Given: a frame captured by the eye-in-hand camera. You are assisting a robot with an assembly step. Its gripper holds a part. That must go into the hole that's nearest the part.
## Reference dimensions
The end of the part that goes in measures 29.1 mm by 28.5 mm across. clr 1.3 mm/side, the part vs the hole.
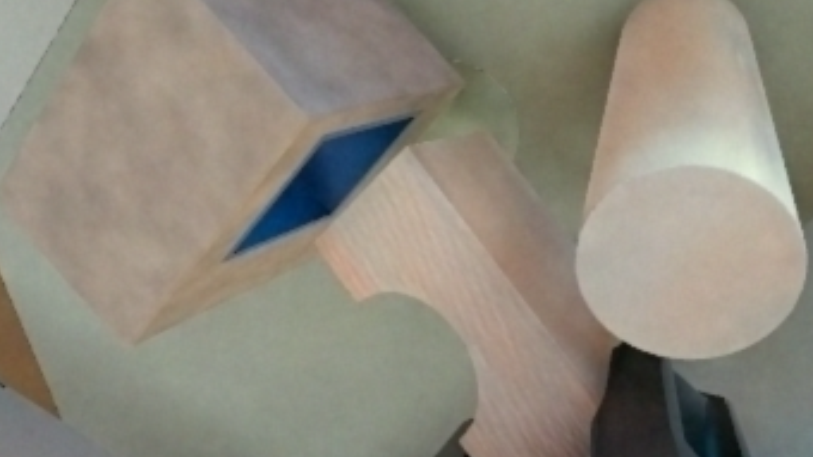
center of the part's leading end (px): (403, 183)
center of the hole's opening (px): (328, 182)
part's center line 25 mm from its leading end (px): (481, 285)
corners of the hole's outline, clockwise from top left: (323, 140), (415, 116), (331, 213), (231, 254)
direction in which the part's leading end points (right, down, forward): [-0.62, -0.78, 0.10]
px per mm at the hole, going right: 5.2
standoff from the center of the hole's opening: 10.3 mm
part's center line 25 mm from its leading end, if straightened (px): (490, 278)
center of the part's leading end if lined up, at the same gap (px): (363, 221)
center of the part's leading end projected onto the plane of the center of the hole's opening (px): (367, 144)

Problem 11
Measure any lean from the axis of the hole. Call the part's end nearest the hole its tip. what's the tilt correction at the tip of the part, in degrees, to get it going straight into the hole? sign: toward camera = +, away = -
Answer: +2.2°

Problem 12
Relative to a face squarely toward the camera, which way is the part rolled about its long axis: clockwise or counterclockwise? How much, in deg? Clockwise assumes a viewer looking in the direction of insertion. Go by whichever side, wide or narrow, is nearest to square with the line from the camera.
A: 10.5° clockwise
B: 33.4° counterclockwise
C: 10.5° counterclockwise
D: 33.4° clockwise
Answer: B

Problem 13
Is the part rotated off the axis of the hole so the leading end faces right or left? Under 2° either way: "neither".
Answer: right

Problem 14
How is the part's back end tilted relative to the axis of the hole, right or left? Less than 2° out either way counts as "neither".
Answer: left
